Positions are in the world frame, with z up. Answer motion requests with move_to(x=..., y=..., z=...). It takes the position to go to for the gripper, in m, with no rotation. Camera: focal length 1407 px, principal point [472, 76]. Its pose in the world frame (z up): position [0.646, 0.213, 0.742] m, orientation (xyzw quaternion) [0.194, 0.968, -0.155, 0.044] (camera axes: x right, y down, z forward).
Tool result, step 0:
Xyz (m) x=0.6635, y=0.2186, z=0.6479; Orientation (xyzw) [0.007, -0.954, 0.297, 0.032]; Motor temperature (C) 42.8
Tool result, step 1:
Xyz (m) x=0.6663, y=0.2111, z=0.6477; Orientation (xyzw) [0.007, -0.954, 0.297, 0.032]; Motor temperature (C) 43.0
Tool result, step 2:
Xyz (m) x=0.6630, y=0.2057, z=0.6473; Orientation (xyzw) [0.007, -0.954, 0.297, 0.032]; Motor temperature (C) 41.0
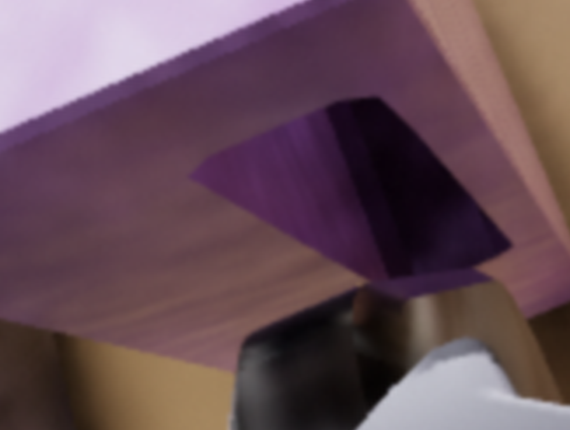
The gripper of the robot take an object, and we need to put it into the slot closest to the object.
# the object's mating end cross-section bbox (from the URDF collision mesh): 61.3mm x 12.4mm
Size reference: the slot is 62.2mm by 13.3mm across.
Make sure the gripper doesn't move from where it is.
move_to(x=0.6630, y=0.2057, z=0.6473)
